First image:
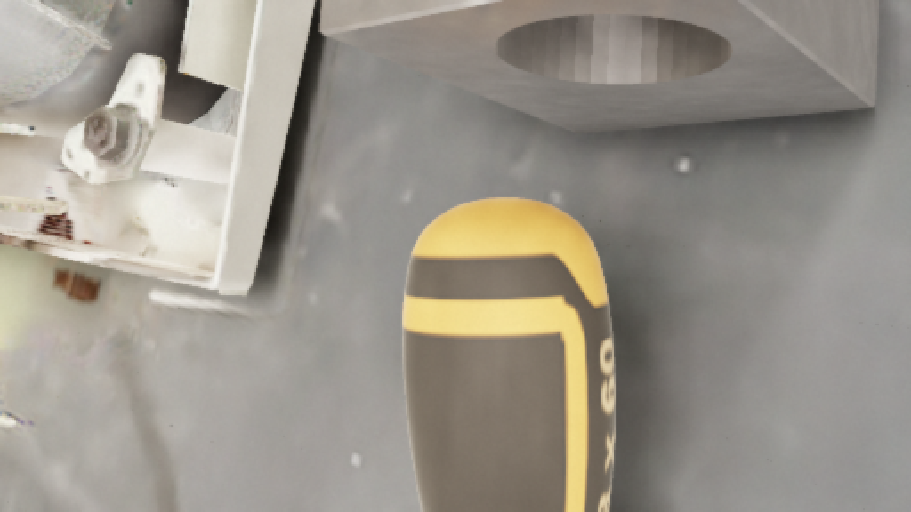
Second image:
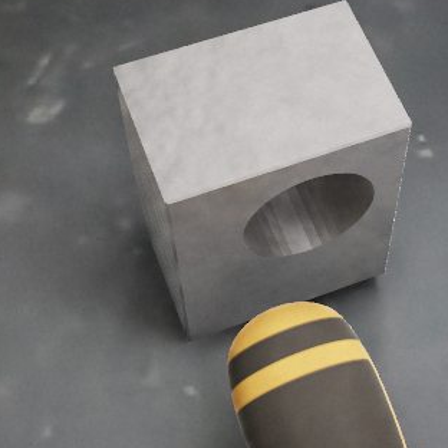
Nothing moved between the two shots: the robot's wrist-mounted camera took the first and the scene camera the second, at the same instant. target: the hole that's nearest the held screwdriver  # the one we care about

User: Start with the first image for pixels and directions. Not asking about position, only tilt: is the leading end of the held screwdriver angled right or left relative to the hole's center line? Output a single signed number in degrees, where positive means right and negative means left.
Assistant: -5
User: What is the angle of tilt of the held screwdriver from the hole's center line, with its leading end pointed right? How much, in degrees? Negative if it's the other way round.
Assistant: -5
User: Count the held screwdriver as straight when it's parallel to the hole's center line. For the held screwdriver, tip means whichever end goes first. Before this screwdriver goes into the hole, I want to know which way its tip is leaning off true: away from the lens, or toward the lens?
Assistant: Toward the lens
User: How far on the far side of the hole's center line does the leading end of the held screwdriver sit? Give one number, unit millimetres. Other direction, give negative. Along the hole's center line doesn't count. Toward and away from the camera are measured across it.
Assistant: 7.7
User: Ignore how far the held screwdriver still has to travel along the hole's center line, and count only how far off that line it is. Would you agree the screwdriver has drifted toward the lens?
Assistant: No
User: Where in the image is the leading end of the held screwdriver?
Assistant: (500, 197)
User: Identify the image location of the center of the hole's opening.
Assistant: (611, 53)
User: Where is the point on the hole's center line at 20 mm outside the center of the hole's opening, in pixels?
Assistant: (604, 189)
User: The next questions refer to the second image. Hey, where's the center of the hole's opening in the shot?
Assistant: (309, 216)
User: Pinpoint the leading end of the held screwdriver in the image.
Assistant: (274, 311)
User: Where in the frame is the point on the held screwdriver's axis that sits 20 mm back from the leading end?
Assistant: (305, 393)
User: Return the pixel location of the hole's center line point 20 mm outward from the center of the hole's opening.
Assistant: (341, 286)
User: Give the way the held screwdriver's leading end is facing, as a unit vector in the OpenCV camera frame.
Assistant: [-0.37, -0.87, 0.33]
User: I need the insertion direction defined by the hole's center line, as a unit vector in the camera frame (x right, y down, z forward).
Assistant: [-0.38, -0.80, 0.47]
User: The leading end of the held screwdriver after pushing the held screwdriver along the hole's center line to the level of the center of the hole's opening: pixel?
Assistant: (242, 235)
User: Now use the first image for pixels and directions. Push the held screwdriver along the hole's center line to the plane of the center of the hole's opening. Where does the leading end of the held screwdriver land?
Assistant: (508, 64)
